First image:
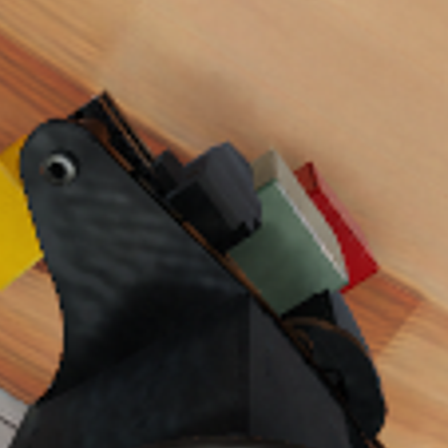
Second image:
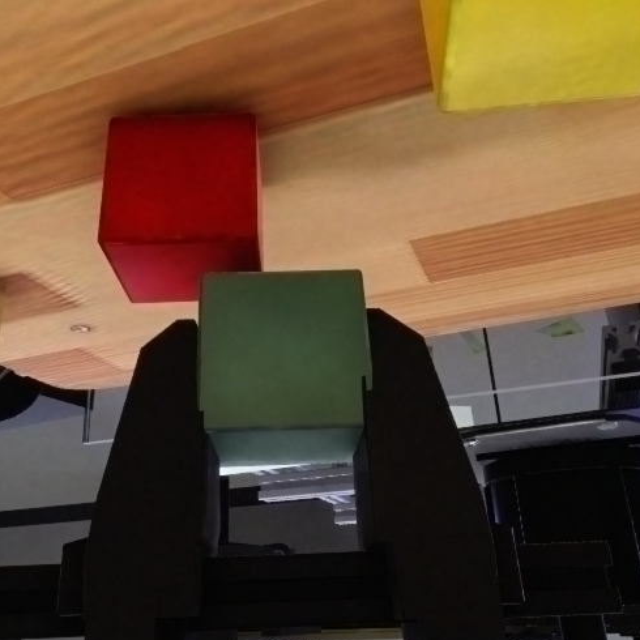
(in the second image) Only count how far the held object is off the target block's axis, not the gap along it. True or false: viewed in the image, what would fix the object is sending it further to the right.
False

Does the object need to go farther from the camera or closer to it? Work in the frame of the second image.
Farther from the camera, by 4 mm.

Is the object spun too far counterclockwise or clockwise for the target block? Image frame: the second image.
Clockwise
